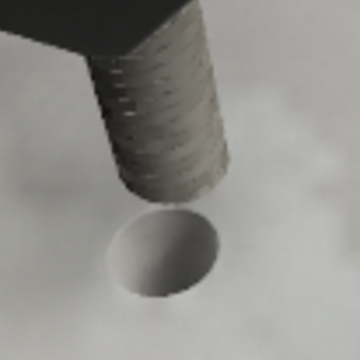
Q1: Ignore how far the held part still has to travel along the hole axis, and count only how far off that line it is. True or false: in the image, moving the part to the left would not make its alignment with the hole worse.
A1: True
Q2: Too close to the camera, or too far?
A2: Too close.
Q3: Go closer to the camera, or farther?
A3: Farther.
